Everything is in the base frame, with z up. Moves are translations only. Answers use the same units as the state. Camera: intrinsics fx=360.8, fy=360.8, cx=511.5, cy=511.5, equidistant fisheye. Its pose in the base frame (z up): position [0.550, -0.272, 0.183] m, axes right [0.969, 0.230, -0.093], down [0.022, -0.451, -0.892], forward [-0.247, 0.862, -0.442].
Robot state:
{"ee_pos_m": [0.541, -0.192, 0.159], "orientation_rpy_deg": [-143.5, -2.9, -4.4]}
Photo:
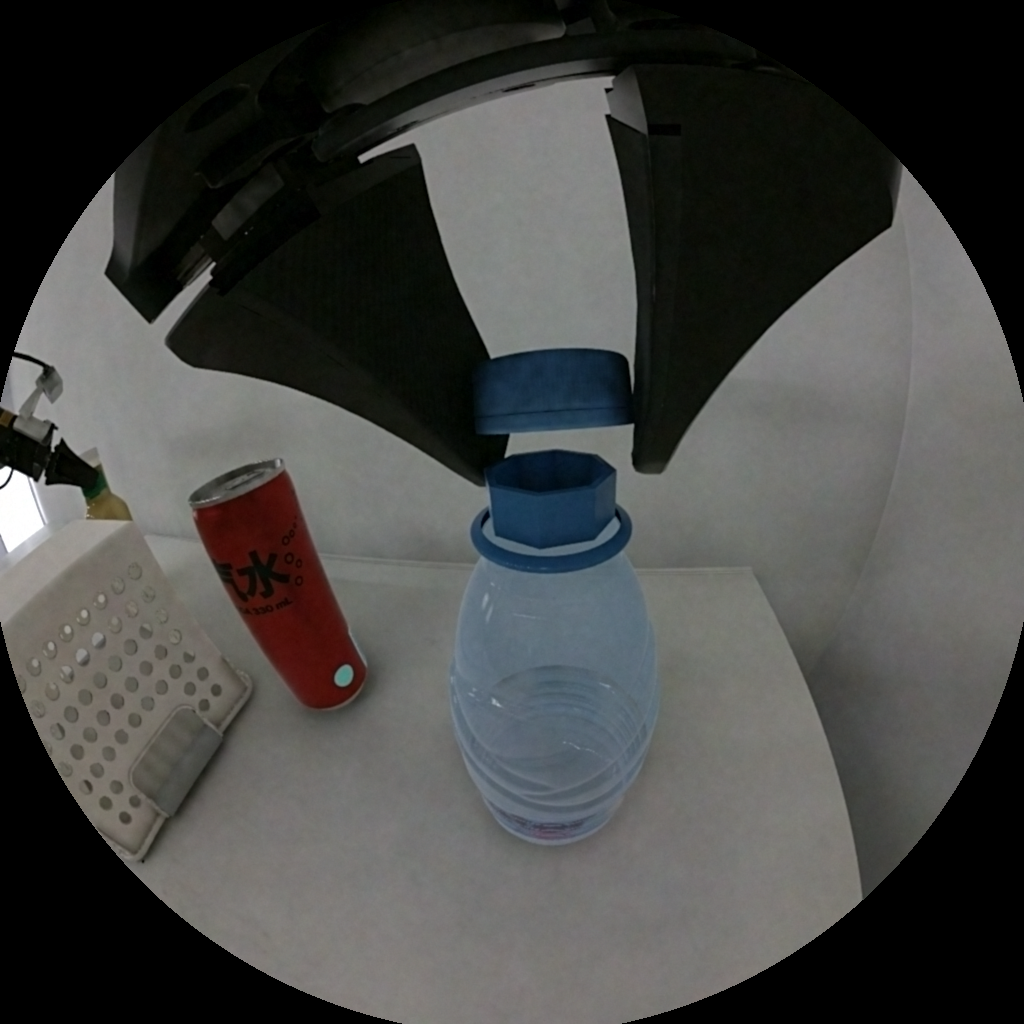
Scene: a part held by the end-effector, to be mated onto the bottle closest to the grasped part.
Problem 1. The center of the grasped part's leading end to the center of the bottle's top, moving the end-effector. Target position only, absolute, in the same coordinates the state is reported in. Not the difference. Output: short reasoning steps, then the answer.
Now at [0.541, -0.192, 0.159]
Move by [-0.001, -0.006, -0.006]
x: 0.541 - 0.001 = 0.540
y: -0.192 - 0.006 = -0.198
z: 0.159 - 0.006 = 0.153
=> [0.540, -0.198, 0.153]
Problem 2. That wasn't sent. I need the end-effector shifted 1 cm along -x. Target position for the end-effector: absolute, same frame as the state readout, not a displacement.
[0.531, -0.192, 0.159]
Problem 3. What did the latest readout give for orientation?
[-143.5, -2.9, -4.4]
